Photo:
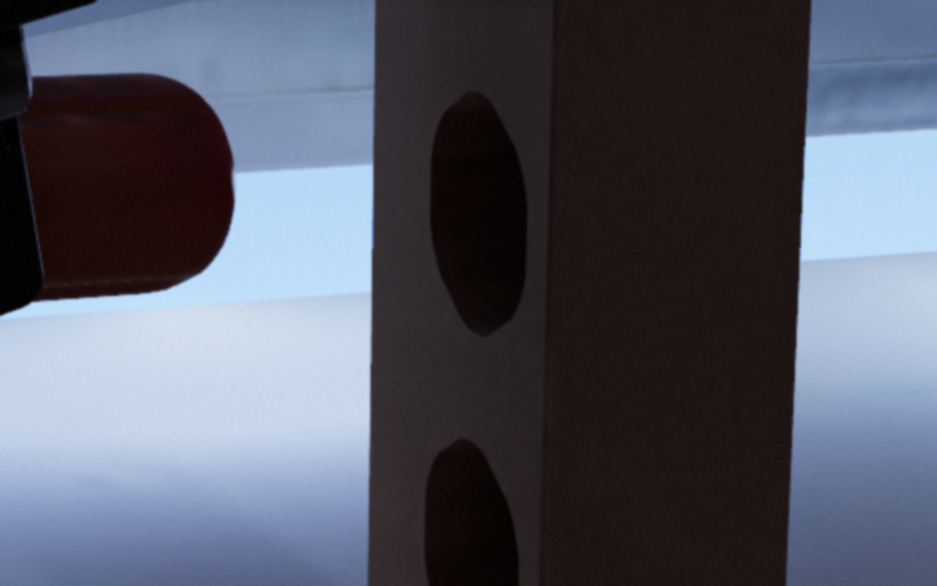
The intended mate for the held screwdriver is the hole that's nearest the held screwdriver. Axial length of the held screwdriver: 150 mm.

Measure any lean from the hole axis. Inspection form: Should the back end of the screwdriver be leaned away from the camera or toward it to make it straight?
The back end should be leaned 11.5° away from the camera.

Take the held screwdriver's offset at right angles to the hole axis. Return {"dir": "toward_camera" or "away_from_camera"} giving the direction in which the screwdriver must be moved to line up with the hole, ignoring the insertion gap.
{"dir": "away_from_camera"}

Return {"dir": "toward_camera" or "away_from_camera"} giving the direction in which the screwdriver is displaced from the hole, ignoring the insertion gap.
{"dir": "toward_camera"}

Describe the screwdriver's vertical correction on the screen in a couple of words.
Move it down

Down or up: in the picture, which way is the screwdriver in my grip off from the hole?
up
